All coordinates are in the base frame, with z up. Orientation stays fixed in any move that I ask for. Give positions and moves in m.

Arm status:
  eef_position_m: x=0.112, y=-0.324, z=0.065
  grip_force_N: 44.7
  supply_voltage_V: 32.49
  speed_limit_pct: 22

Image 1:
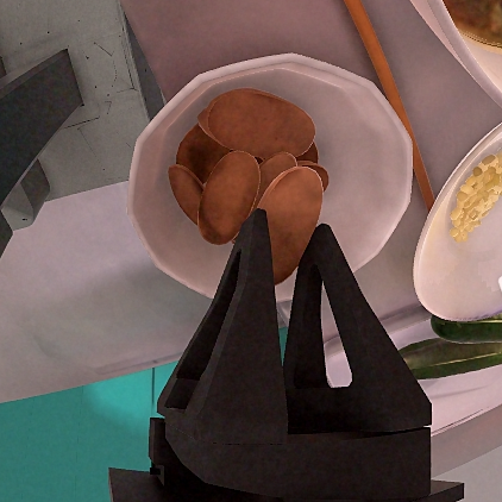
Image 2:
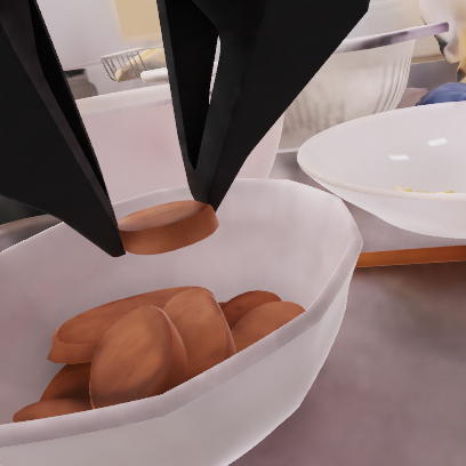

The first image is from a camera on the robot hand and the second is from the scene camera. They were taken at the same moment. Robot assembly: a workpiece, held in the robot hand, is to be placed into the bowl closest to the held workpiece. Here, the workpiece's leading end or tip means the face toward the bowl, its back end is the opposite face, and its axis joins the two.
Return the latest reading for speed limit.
22%
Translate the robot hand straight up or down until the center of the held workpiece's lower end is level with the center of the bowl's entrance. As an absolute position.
x=0.112, y=-0.324, z=0.059
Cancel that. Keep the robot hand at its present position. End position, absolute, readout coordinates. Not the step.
x=0.112, y=-0.324, z=0.065
